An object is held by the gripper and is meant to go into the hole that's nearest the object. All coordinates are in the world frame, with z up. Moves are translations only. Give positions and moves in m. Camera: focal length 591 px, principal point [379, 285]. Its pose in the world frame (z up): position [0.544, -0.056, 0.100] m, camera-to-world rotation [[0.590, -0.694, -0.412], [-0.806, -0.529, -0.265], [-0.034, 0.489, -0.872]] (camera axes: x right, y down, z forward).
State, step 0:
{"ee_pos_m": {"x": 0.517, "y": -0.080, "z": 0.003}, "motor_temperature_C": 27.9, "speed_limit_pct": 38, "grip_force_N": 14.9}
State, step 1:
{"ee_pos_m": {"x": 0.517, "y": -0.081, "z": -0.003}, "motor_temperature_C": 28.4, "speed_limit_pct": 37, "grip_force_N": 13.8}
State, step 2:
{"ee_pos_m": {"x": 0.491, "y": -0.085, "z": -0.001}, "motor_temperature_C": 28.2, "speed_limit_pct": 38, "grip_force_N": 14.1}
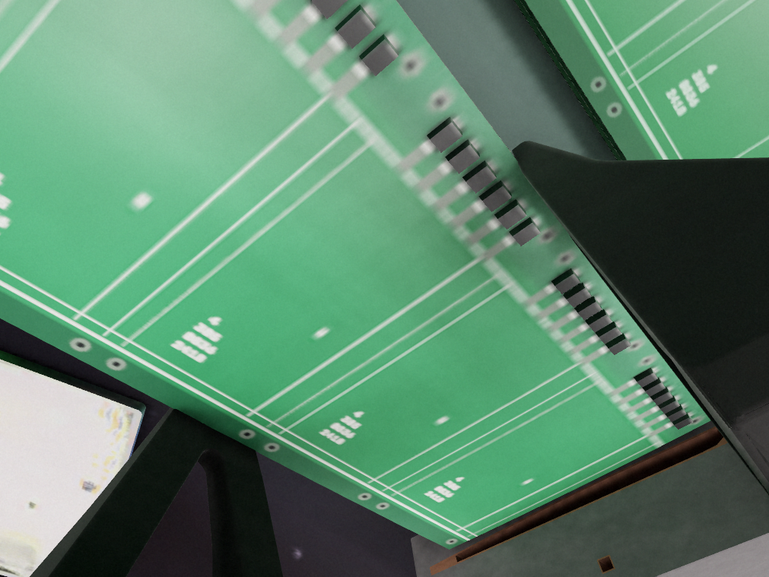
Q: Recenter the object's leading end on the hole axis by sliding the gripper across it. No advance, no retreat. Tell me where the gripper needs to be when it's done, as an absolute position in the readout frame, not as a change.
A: {"x": 0.492, "y": -0.086, "z": 0.002}

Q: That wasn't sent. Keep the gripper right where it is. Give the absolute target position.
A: {"x": 0.491, "y": -0.085, "z": -0.001}
